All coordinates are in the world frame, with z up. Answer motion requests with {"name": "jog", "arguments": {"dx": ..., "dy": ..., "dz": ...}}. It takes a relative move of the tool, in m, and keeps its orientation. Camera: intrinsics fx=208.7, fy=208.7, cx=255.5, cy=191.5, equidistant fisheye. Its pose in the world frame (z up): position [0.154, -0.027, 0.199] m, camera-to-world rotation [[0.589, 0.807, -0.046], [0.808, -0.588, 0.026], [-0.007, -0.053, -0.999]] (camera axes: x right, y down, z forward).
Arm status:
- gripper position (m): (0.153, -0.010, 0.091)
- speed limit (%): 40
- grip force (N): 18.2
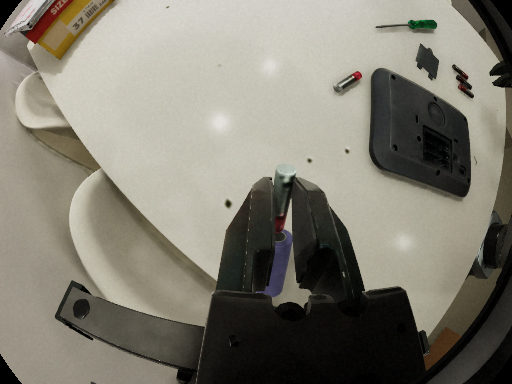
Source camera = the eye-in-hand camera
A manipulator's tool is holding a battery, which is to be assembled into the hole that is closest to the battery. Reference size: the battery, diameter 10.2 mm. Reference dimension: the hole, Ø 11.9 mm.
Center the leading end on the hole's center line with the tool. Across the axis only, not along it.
{"name": "jog", "arguments": {"dx": 0.001, "dy": 0.001, "dz": 0.000}}
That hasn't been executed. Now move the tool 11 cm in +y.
{"name": "jog", "arguments": {"dx": 0.000, "dy": 0.110, "dz": 0.000}}
